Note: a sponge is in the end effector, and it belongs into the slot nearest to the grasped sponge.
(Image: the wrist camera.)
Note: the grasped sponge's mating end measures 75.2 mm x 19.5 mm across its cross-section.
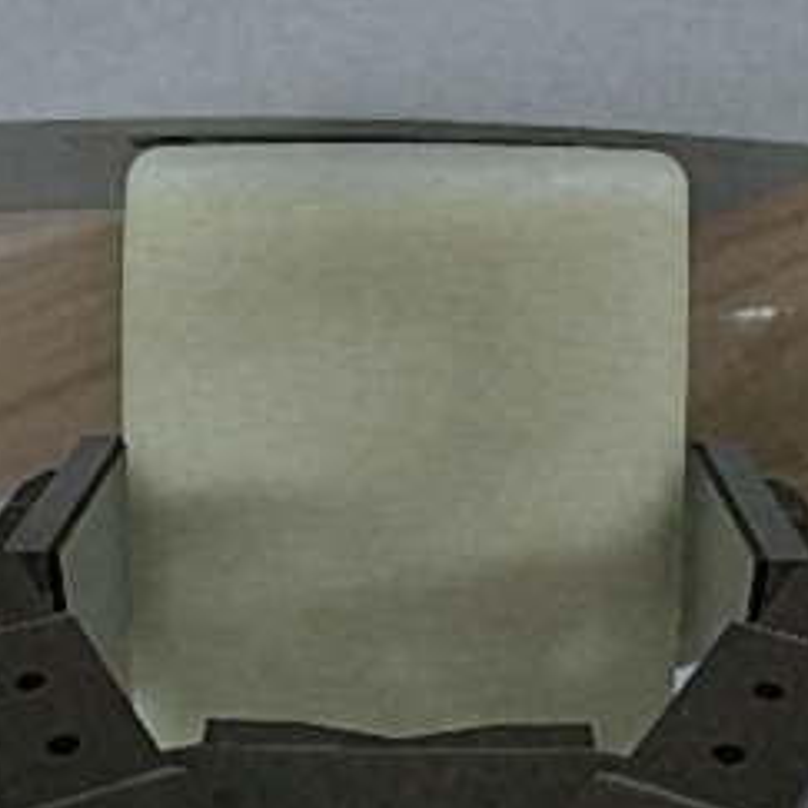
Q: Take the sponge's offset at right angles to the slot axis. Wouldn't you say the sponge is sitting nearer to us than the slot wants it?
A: Yes
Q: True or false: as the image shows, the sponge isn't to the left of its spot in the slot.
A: True
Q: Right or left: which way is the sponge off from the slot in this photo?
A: It's off to the right.
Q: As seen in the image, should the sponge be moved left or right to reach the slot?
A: Left
